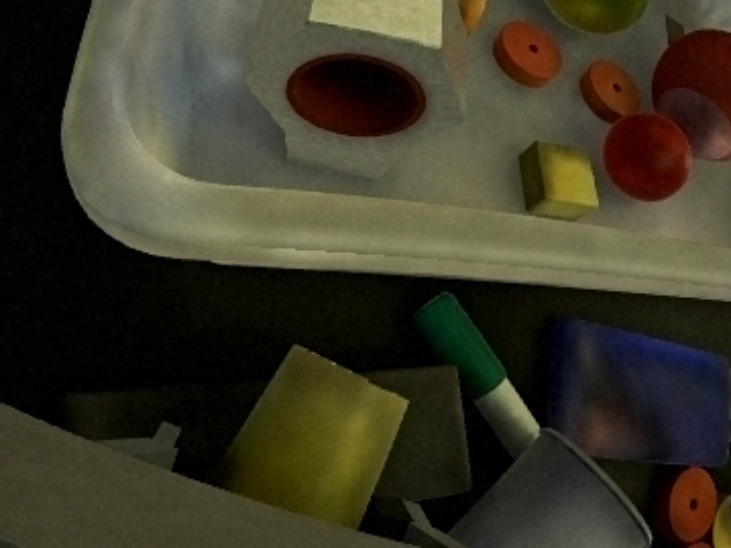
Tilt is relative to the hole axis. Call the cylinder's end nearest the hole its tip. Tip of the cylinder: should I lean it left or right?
Left.
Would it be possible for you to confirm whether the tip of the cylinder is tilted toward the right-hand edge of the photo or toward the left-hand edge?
It is tilted toward the right-hand edge.
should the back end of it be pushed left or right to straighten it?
right
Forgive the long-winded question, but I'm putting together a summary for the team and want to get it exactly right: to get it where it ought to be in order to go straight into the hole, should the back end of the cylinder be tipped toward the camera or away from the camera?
Toward
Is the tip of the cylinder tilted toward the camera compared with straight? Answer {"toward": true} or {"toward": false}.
{"toward": true}
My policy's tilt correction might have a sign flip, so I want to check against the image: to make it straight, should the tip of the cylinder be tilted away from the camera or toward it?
The tip should be tilted away from the camera.
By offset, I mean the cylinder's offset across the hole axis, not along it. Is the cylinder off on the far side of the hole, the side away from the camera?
No
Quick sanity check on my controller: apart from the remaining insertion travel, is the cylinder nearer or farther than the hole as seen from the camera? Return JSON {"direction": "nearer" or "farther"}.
{"direction": "nearer"}
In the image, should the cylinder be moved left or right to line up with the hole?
Left
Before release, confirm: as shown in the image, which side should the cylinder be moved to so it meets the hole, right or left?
Left
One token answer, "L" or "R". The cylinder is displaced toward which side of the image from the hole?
R
